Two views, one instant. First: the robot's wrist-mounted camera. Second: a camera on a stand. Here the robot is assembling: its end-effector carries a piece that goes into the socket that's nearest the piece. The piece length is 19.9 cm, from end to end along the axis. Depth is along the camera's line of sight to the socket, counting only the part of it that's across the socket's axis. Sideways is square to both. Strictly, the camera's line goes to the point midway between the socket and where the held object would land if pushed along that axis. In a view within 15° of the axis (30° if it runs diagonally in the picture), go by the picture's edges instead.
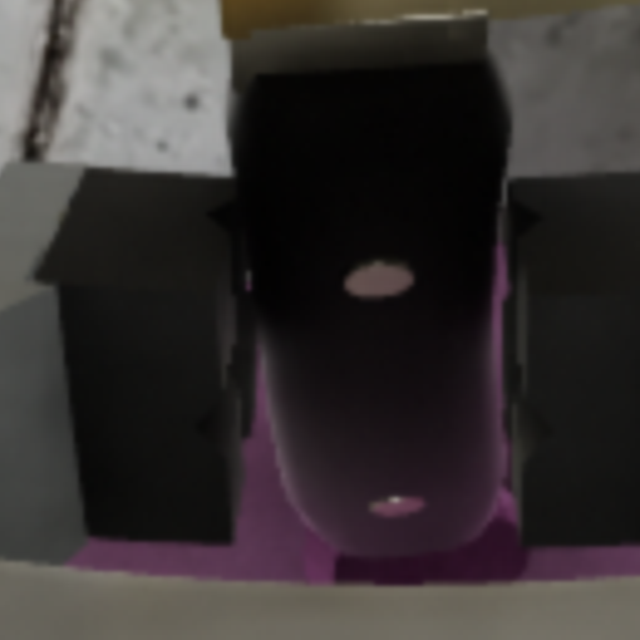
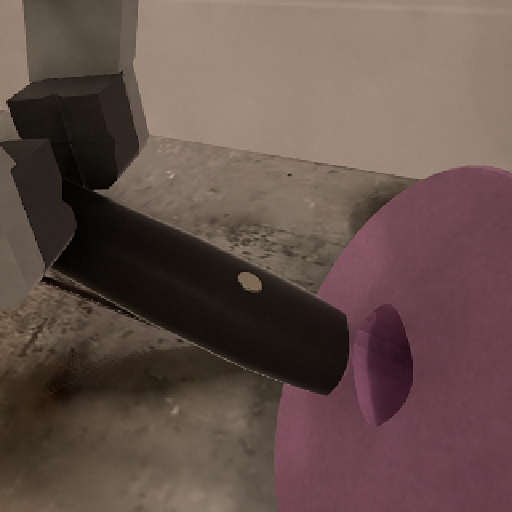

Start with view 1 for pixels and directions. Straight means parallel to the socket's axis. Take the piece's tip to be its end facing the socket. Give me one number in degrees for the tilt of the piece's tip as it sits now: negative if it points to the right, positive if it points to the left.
+9°
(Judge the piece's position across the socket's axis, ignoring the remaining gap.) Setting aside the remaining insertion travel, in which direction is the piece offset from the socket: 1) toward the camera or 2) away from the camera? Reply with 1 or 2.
2
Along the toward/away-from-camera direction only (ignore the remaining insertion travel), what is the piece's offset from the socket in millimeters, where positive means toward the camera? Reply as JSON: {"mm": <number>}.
{"mm": -2.4}
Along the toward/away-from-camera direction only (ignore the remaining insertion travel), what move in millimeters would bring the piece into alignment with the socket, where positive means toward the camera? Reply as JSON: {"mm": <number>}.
{"mm": 2.4}
